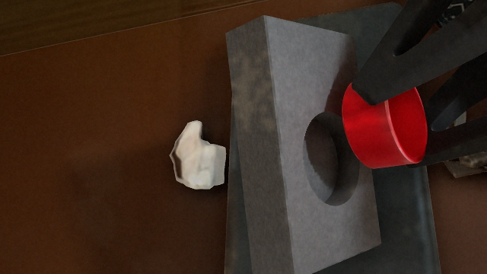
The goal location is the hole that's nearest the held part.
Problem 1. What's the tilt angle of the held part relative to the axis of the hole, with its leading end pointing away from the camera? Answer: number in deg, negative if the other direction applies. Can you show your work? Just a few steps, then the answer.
If it were straight, the held part would be seen about 59° from end-on
It's seen about 64° from end-on
Its back end leans 64 - 59 = 5° away from the camera, so its leading end points towards the camera
Answer: -5
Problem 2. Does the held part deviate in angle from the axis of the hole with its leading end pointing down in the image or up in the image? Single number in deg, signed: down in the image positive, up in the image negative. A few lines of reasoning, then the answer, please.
Leading end at [364, 124]
10 mm back along its center line: [392, 118]
If it were straight, that would be at [391, 120]
The difference has a component of 1.8 px up in the image
At about 3.06 px/mm, that's 1.8 / 3.06 = 0.6 mm
Its back end leans asin(0.6 / 10) = 3° that way, so its leading end points down in the image
Answer: 3
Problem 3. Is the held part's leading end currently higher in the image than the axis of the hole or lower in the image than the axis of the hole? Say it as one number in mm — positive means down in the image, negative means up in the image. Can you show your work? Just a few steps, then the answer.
Leading end at [364, 124], hole at [333, 158]
Gap along the axis ≈ 6.3 mm
Pushed straight in, it lands at [348, 127]
Its miss has a component of 28.4 px up in the image
Scale that way ≈ 2.91 px/mm
Offset = 28.4 / 2.91 = 9.8 mm
Answer: -9.8
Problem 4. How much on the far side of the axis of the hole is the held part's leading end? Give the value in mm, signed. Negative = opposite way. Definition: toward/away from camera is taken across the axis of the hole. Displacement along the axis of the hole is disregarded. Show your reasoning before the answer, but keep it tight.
Leading end at [364, 124], hole at [333, 158]
Gap along the axis ≈ 6.3 mm
Pushed straight in, it lands at [348, 127]
Its miss has a component of 19.5 px away from the camera
Scale that way ≈ 1.66 px/mm
Offset = 19.5 / 1.66 = 11.7 mm
Answer: 11.7
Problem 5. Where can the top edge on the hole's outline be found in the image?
[326, 111]
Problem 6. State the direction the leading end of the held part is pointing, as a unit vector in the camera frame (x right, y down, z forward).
[-0.72, 0.19, 0.67]
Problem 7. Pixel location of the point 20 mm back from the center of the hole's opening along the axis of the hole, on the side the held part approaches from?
[388, 152]
